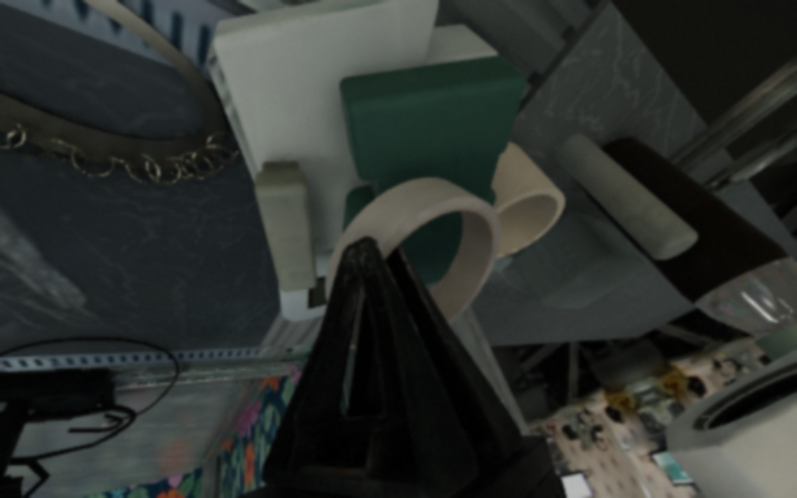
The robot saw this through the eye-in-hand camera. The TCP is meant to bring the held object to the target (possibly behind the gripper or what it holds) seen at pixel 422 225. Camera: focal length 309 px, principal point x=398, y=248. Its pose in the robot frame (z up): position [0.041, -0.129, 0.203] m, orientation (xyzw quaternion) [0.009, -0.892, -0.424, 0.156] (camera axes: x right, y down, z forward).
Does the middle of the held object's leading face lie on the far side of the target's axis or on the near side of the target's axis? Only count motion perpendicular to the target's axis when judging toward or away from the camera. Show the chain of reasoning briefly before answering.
Leading end at x=406, y=260, target at x=422, y=225
Gap along the axis ≈ 29.7 mm
Pushed straight on, it lands at x=391, y=220
Its miss has a component of 16.2 px to the near side
Scale that way ≈ 1.09 px/mm
Offset = 16.2 / 1.09 = 14.9 mm
Final answer: Near side

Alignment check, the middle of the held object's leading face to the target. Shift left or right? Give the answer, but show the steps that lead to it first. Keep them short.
Leading end at x=406, y=260, target at x=422, y=225
Gap along the axis ≈ 29.7 mm
Pushed straight on, it lands at x=391, y=220
Its miss has a component of 26.8 px left
Scale that way ≈ 1.7 px/mm
Offset = 26.8 / 1.7 = 15.8 mm
Final answer: Right

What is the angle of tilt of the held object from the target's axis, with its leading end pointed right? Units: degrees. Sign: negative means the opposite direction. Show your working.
Leading end at x=406, y=260
20 mm back along its center line: x=431, y=283
If it were straight, that would be at x=418, y=293
The difference has a component of 15.6 px right
At about 2.1 px/mm, that's 15.6 / 2.1 = 7.4 mm
Its rear end leans asin(7.4 / 20) = 22° that way, so its leading end points left
Final answer: -22

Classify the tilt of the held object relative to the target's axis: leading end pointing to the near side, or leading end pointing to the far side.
Far side

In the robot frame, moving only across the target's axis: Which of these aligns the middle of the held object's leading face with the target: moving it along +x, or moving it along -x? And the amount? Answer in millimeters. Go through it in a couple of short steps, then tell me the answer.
Move right ≈ 15.8 mm, along [-0.91, -0.42, 0.00]
Move to the far side ≈ 14.8 mm, along [-0.42, 0.91, 0.00]
x: 15.8 × -0.91 + 14.8 × -0.42 = -20.6 mm
Final answer: 20.6 mm -x

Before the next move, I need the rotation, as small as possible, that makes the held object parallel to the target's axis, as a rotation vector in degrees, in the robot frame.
[-14, 18, 0]

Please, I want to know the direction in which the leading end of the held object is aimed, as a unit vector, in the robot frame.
[0.30, 0.24, -0.92]

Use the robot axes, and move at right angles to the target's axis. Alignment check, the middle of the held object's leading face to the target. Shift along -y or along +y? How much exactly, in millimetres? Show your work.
Move right ≈ 15.8 mm, along [-0.91, -0.42, 0.00]
Move to the far side ≈ 14.8 mm, along [-0.42, 0.91, 0.00]
y: 15.8 × -0.42 + 14.8 × 0.91 = 6.8 mm
Final answer: 6.8 mm +y

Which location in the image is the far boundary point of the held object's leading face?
x=428, y=300
